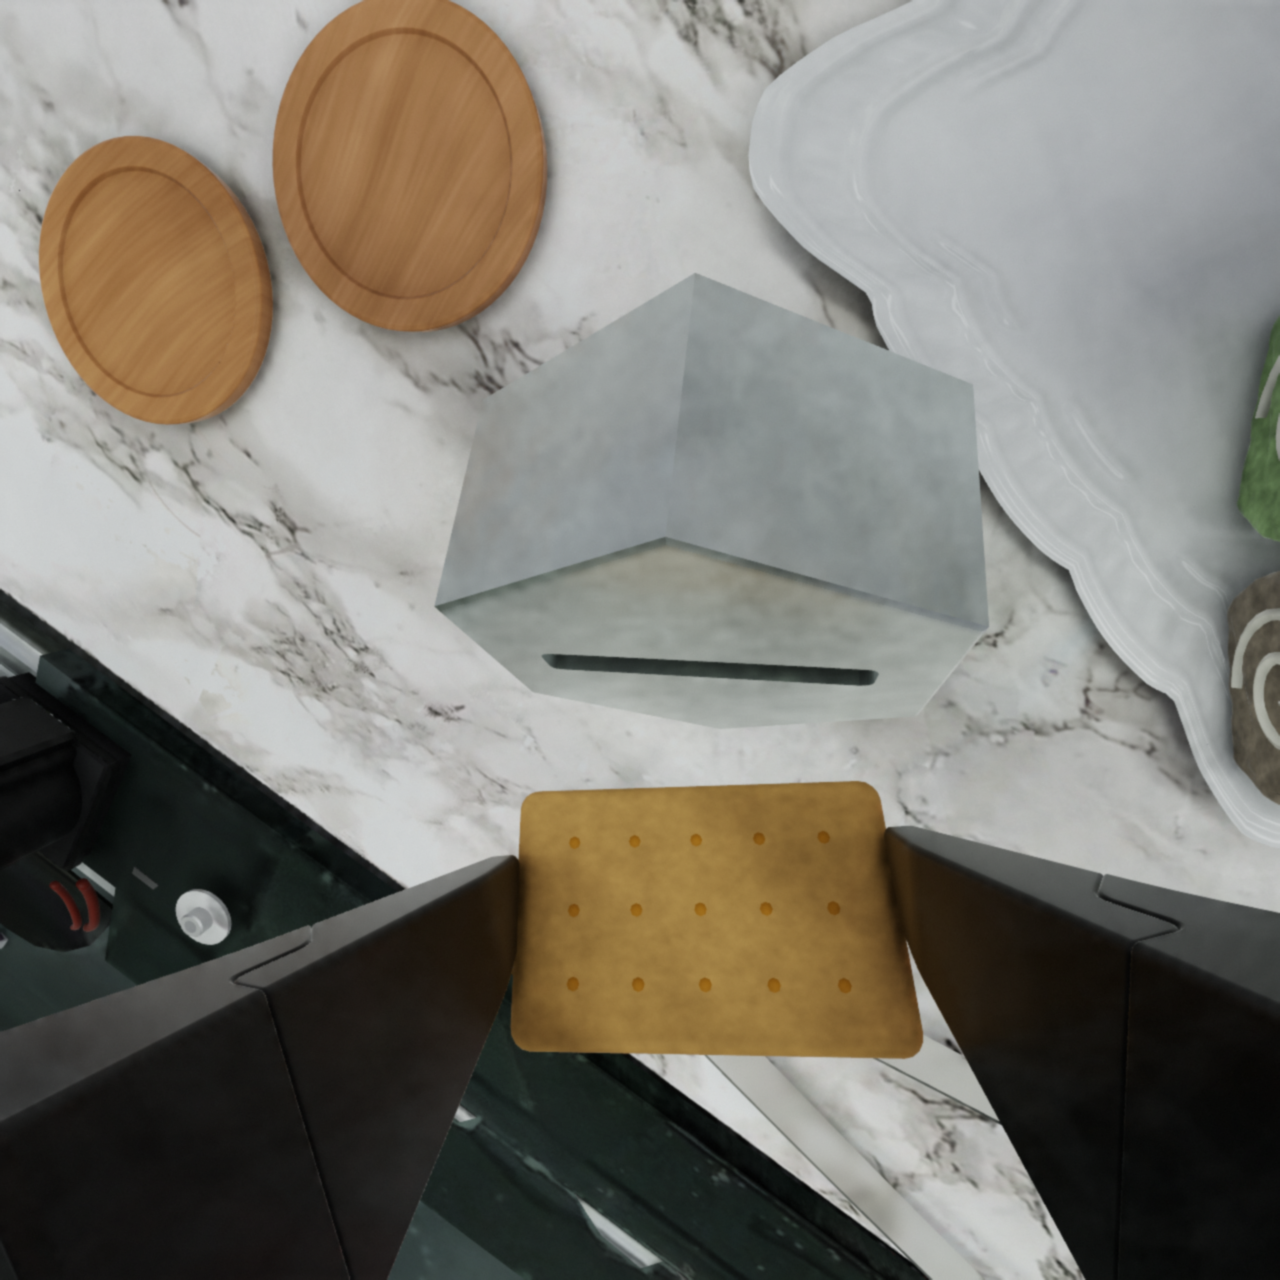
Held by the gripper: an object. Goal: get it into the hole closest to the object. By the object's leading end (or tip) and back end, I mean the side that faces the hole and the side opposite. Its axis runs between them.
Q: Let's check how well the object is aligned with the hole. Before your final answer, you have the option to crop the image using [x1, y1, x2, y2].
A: [330, 530, 1060, 1260]
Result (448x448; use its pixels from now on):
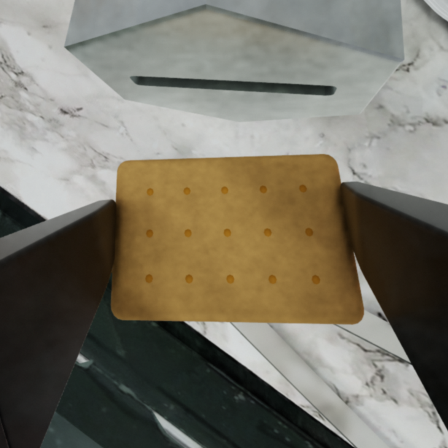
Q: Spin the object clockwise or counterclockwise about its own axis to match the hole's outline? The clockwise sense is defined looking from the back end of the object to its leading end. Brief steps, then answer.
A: Across its leading end, its midline runs from (121, 162) to (332, 155)
Matched to the hole, that would run from (122, 162) to (333, 154)
So it's rolled about 2° clockwise
So: Counterclockwise
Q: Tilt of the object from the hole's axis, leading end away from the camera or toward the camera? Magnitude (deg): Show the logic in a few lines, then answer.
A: If it were straight, the object would be seen about 82° from end-on
It's seen about 78° from end-on
Its back end leans 82 - 78 = 4° toward the camera, so its leading end points away from the camera
So: Away, 4°
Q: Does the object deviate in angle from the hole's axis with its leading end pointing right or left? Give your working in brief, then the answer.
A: Leading end at (223, 158)
30 mm back along its center line: (227, 284)
If it were straight, that would be at (213, 282)
The difference has a component of 14.7 px right
At about 4.17 px/mm, that's 14.7 / 4.17 = 3.5 mm
Its back end leans asin(3.5 / 30) = 7° that way, so its leading end points left
So: Left
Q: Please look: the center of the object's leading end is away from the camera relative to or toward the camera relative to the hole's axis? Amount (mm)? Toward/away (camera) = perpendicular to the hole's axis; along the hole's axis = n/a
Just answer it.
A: Toward, 2.5 mm
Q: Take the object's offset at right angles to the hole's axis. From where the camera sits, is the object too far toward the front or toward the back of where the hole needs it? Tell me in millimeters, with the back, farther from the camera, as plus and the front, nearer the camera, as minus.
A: -2.5 mm
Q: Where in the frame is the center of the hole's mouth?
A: (228, 85)
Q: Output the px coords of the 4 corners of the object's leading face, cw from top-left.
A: (117, 159), (334, 152), (330, 158), (125, 164)
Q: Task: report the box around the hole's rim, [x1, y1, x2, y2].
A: [127, 75, 337, 96]
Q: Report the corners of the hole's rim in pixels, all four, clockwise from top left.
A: (127, 75), (337, 86), (333, 96), (136, 85)
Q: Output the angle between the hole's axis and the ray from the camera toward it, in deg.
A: 72°
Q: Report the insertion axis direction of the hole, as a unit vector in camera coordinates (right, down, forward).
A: [0.11, -0.94, 0.34]
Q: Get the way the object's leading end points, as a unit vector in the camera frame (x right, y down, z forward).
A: [0.00, -0.91, 0.42]
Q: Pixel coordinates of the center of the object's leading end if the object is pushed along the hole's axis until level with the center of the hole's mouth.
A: (230, 83)
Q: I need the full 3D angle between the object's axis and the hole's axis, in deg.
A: 8°
